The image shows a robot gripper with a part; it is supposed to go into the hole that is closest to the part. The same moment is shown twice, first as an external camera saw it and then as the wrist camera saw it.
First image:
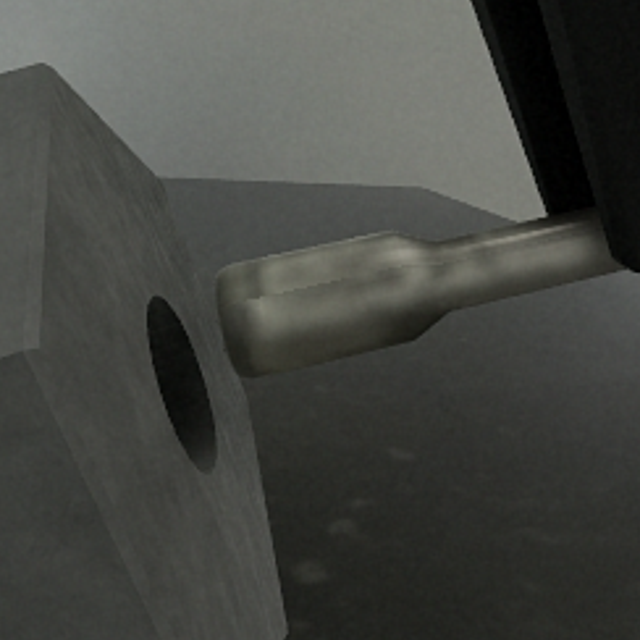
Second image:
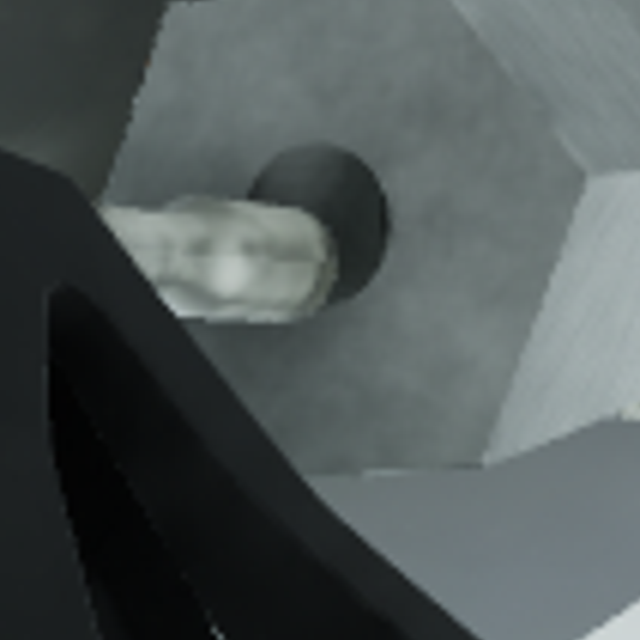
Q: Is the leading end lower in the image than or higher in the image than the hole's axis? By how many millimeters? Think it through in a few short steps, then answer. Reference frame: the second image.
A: Leading end at (295, 264), hole at (314, 225)
Gap along the axis ≈ 5.0 mm
Pushed straight in, it lands at (321, 262)
Its miss has a component of 37.5 px toward the bottom of the picture
Scale that way ≈ 9.76 px/mm
Offset = 37.5 / 9.76 = 3.8 mm
So: 3.8 mm lower

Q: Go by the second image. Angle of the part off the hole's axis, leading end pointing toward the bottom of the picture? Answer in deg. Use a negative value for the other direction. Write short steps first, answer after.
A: Leading end at (295, 264)
20 mm back along its center line: (169, 254)
If it were straight, that would be at (180, 274)
The difference has a component of 21.1 px toward the top of the picture
At about 11.1 px/mm, that's 21.1 / 11.1 = 1.9 mm
Its back end leans asin(1.9 / 20) = 5° that way, so its leading end points toward the bottom of the picture
So: 5

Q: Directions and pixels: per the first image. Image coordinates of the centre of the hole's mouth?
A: (184, 383)

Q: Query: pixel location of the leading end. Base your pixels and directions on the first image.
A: (225, 325)

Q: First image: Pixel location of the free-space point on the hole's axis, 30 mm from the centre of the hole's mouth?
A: (486, 278)

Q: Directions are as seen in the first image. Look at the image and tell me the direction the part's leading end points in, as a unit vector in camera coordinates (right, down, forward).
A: [-0.96, 0.20, -0.20]

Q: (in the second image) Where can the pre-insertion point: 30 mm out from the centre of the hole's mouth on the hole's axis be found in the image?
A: (140, 233)

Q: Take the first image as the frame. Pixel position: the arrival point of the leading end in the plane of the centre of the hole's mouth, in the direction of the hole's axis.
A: (172, 343)
